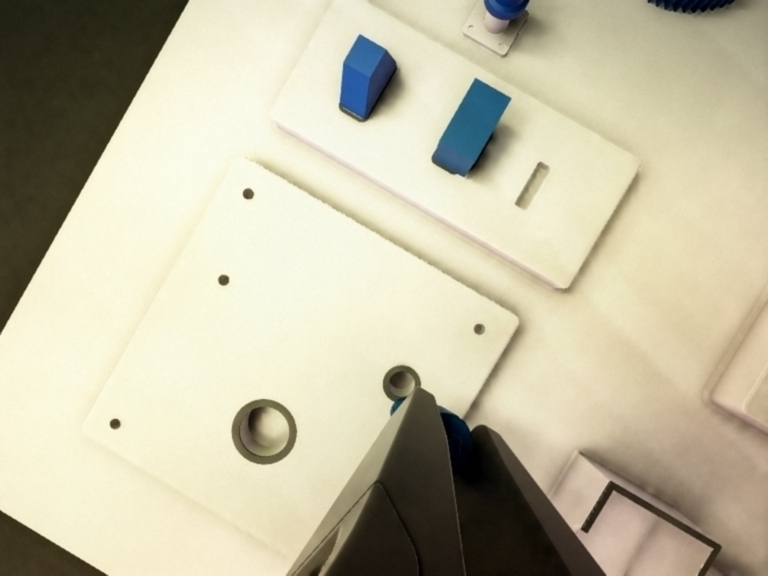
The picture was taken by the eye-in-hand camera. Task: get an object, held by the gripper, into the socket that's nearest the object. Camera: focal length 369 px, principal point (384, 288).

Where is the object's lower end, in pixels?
(404, 412)
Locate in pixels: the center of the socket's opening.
(401, 384)
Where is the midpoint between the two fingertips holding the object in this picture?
(434, 423)
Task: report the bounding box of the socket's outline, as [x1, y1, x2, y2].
[388, 371, 414, 397]
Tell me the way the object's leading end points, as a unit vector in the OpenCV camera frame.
[-0.20, 0.10, 0.97]
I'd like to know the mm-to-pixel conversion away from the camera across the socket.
3.0
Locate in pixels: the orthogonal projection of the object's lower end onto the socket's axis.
(404, 411)
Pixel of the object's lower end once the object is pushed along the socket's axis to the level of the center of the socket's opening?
(401, 385)
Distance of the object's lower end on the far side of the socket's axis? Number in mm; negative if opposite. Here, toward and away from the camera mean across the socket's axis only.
0
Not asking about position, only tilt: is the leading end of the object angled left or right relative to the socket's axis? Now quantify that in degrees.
Can't tell exactly from this view: somewhere between 37° left and 1° left. I'd look again from closer, or from another side.
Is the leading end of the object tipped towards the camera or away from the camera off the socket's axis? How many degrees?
Unclear from this view: probably between 5° towards and 31° away. I'd look again from closer, or from another side.
